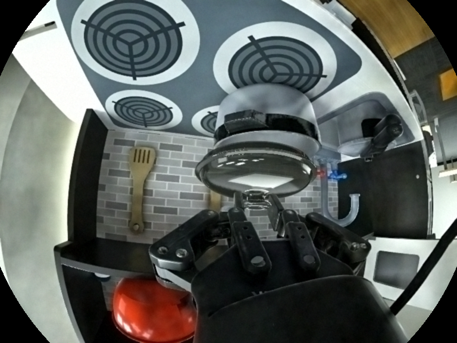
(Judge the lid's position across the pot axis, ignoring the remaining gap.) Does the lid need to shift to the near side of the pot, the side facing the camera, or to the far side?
far

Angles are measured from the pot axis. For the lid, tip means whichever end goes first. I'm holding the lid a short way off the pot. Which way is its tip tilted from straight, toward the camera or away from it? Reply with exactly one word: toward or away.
away

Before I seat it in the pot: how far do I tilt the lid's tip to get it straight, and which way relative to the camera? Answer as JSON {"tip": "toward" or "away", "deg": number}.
{"tip": "toward", "deg": 12}

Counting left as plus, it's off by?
12.4 mm

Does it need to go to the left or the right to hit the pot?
right
